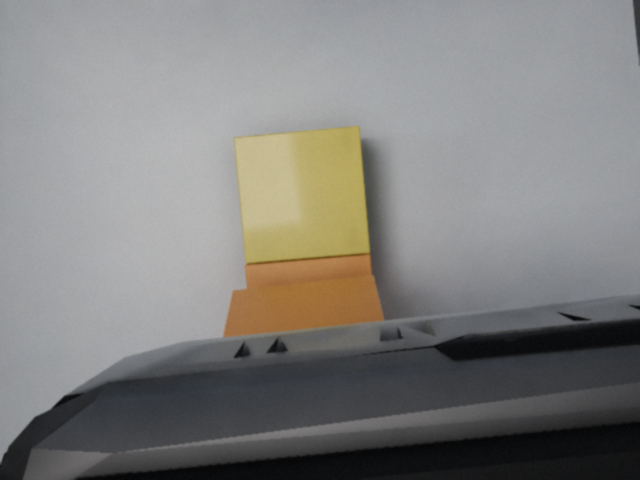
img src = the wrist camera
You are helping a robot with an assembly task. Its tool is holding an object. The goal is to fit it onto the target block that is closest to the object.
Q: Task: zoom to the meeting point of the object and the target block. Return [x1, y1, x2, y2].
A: [140, 160, 460, 480]
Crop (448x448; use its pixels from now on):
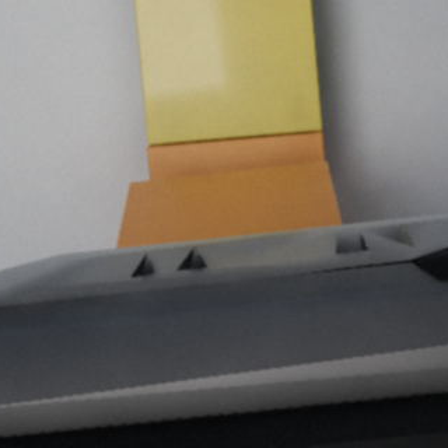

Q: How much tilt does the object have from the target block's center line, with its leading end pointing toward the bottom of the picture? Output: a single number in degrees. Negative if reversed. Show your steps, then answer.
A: Leading end at [239, 259]
10 mm back along its center line: [239, 283]
If it were straight, that would be at [236, 269]
The difference has a component of 14.1 px toward the bottom of the picture
At about 5.0 px/mm, that's 14.1 / 5.0 = 2.8 mm
Its rear end leans asin(2.8 / 10) = 16° that way, so its leading end points toward the top of the picture
Answer: -16

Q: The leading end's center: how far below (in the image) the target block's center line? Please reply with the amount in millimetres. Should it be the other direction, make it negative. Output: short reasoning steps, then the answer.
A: Leading end at [239, 259], target block at [242, 227]
Gap along the axis ≈ 21.9 mm
Pushed straight on, it lands at [243, 240]
Its miss has a component of 13.7 px toward the bottom of the picture
Scale that way ≈ 4.36 px/mm
Offset = 13.7 / 4.36 = 3.1 mm
Answer: 3.1

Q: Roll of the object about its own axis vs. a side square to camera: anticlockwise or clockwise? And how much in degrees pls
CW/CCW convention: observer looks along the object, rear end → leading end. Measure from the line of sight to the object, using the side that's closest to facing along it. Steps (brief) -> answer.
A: Across its leading end, its midline runs from [143, 270] to [335, 249]
Square to the camera, that would run from [142, 262] to [335, 256]
So it's rolled about 5° anticlockwise
Answer: anticlockwise, 5 degrees
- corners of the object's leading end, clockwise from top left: [129, 182], [326, 160], [342, 332], [156, 352]
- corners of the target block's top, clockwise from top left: [145, 146], [323, 130], [338, 308], [162, 322]
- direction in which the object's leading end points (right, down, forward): [-0.02, -0.33, 0.94]
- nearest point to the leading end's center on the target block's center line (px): [237, 244]
